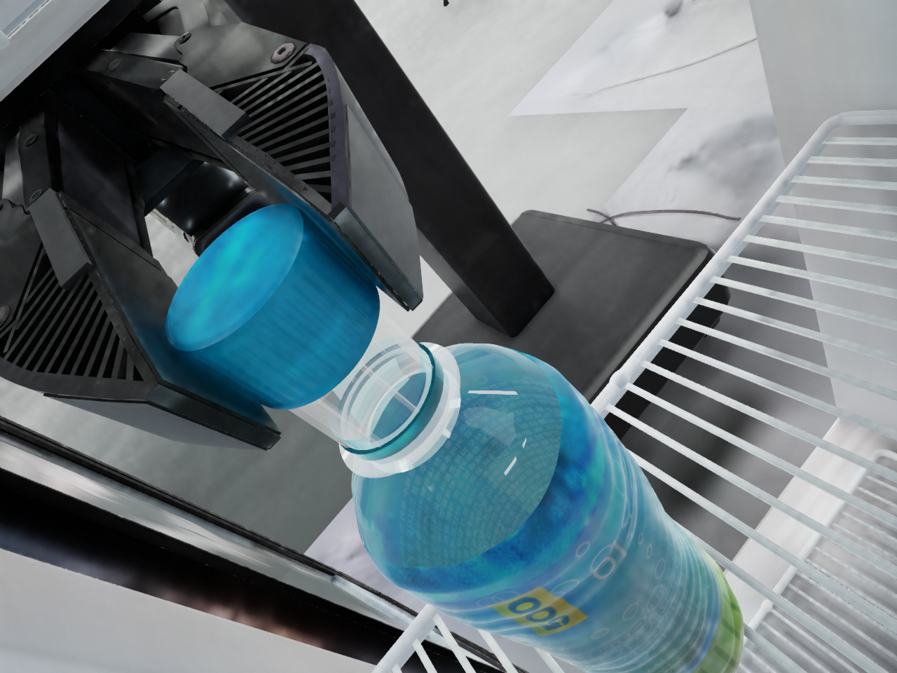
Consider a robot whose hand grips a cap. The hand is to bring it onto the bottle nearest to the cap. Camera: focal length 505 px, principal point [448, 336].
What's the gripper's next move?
Swing the cap's back end 10° farther from the camera, pivoting on its leading end. Move the cap 4 mm closer to the camera. Then guide it straight on.
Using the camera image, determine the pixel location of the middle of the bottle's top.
[327, 349]
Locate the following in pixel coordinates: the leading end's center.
[312, 334]
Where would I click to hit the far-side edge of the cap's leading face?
[278, 307]
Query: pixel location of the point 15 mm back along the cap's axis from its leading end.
[255, 289]
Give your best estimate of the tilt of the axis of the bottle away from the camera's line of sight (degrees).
63
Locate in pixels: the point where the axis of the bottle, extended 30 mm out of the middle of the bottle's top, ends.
[192, 241]
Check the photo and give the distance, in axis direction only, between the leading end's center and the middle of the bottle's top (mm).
3
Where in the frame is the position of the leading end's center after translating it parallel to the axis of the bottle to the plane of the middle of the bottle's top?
[322, 343]
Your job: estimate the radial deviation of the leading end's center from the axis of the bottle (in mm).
4
